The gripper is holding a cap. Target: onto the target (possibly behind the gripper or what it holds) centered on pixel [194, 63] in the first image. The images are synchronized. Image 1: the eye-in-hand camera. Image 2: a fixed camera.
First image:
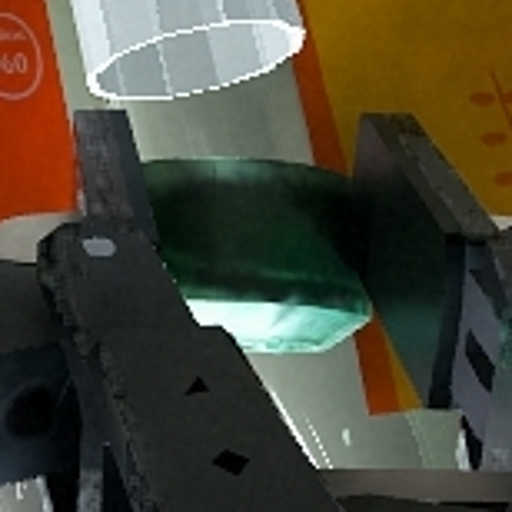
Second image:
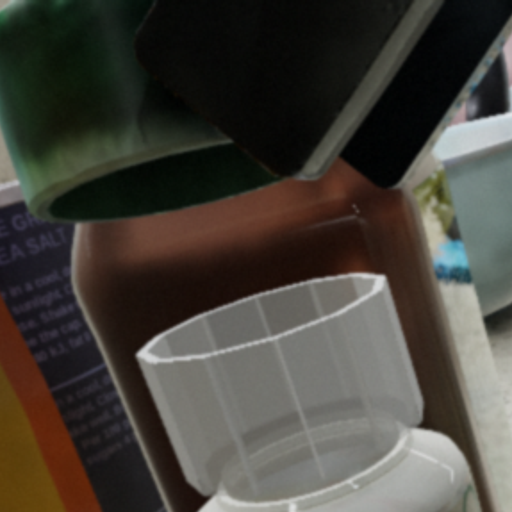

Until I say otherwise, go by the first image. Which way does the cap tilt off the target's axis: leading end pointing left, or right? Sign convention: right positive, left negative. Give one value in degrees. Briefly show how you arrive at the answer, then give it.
Leading end at [224, 183]
20 mm back along its center line: [225, 323]
If it were straight, that would be at [257, 320]
The difference has a component of 31.6 px left
At about 7.1 px/mm, that's 31.6 / 7.1 = 4.5 mm
Its back end leans asin(4.5 / 20) = 13° that way, so its leading end points right
Final answer: 13

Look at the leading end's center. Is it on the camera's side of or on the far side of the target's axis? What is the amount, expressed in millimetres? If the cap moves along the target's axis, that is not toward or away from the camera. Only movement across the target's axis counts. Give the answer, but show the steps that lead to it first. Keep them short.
The first image: leading end at [224, 183], target at [194, 63]
The second image: leading end at [195, 182], target at [264, 314]
Let g be the gap along the axis, d the offset away from the first image's camera, and s the offset to the right in the first image
s ≈ 0.1 mm
In the first image it looks 18.1 mm out along the axis: 0.96 g + 0.29 d = 18.1
In the second image it looks -2.6 mm across the axis (right is positive): -0.98 d - 0.18 s = -2.6
Solving: g = 18.1 mm, d = 2.6 mm
Final answer: Far side, 2.6 mm

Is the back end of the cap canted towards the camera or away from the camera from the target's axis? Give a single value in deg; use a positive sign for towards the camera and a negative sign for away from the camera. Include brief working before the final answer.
If it were straight, the cap would be seen about 79° from end-on
It's seen about 79° from end-on
Its back end leans 79 - 79 = 0°
Final answer: 0
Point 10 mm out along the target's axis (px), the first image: [209, 126]
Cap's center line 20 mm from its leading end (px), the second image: [144, 21]
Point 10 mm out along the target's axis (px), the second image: [238, 240]
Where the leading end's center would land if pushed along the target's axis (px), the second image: [245, 319]
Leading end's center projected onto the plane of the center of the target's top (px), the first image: [196, 67]
